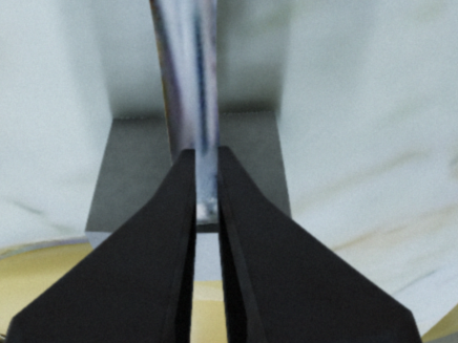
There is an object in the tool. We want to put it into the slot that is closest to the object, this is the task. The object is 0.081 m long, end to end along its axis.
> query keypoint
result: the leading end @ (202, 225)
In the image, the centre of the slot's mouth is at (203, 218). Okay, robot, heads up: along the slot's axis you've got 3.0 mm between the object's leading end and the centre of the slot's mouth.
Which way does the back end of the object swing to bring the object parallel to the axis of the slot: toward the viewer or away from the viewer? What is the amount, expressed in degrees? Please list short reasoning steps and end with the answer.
If it were straight, the object would be seen about 33° from end-on
It's seen about 45° from end-on
Its back end leans 45 - 33 = 12° away from the viewer, so its leading end points toward the viewer
Answer: 12° toward
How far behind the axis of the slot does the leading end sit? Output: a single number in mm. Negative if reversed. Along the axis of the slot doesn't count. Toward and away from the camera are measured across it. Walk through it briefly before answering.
Leading end at (202, 225), slot at (203, 218)
Gap along the axis ≈ 3.0 mm
Pushed straight in, it lands at (203, 230)
Its miss has a component of 12.0 px toward the viewer
Scale that way ≈ 2.58 px/mm
Offset = 12.0 / 2.58 = 4.7 mm
Answer: -4.7
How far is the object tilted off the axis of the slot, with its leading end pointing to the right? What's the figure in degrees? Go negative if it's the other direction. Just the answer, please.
-2
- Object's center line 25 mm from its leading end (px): (196, 161)
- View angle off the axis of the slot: 34°
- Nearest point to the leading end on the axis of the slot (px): (202, 213)
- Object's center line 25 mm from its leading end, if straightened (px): (194, 175)
